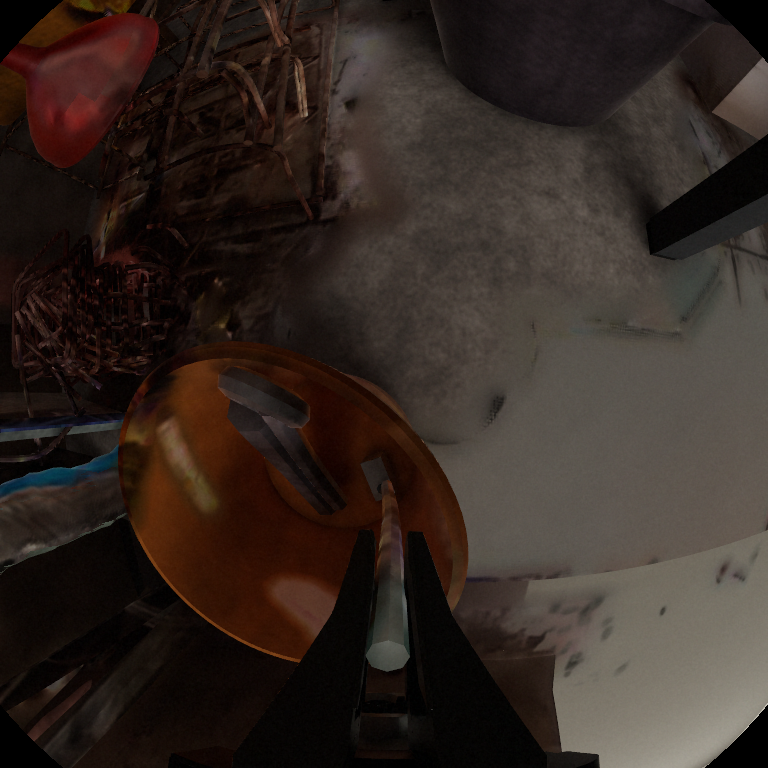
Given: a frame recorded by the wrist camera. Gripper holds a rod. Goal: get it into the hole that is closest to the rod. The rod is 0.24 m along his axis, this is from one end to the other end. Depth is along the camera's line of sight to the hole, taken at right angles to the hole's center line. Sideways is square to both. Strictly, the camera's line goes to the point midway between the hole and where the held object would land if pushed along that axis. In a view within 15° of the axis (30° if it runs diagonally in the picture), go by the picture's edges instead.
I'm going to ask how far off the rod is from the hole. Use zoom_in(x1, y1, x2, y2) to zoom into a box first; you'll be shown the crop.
zoom_in(340, 440, 440, 540)
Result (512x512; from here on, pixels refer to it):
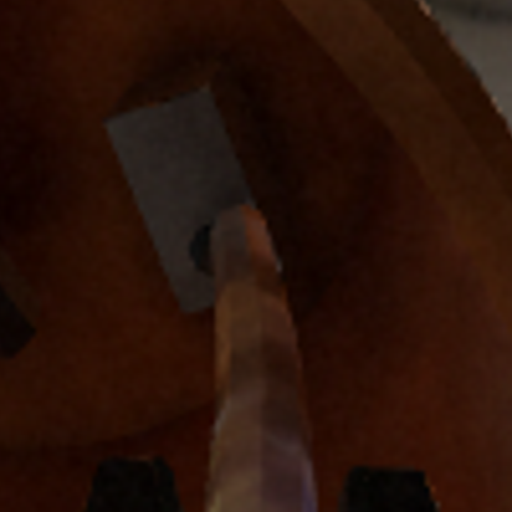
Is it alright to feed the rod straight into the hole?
No. Swing the rod's rear end 4 degrees to the left and 11 degrees away from the viewer, pivoting on its leading end. Move the rod 2.0 mm to the left and 6.2 mm away from the viewer. Then guide it straight in.
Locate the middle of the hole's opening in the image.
[220, 251]
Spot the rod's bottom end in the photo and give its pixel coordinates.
[240, 232]
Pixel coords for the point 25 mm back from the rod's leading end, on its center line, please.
[240, 259]
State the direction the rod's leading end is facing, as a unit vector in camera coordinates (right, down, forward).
[0.01, 0.12, 0.99]
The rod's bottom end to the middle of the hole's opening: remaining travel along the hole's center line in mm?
Can't tell exactly at this size: probably 0 to 25 mm. A closer look would help.
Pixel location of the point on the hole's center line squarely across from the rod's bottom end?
[217, 258]
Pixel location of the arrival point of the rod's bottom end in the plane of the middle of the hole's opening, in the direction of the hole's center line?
[242, 225]
